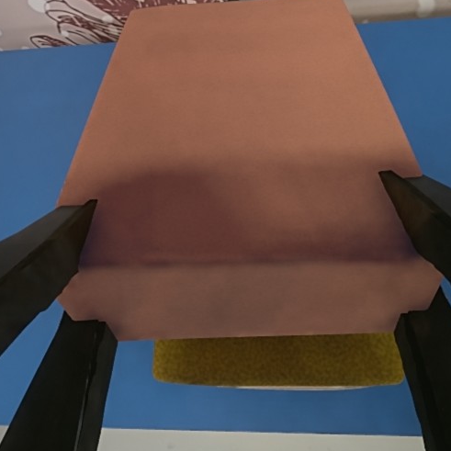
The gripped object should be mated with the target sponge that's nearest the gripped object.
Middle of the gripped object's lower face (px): (244, 165)
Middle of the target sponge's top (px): (267, 194)
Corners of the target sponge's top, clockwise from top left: (176, 75), (341, 61), (414, 384), (157, 390)
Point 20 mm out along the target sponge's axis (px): (265, 165)
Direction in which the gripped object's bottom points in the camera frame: [0.11, 0.73, 0.67]
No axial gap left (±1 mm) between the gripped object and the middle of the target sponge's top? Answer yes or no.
No
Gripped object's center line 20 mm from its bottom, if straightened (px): (238, 128)
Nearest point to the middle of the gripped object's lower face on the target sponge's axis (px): (265, 164)
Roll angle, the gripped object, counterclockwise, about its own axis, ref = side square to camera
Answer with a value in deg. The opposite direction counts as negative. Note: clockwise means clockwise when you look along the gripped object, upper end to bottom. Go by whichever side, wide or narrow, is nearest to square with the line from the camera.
-3
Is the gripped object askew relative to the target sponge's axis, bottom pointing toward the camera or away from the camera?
Toward
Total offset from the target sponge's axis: 6.1 mm
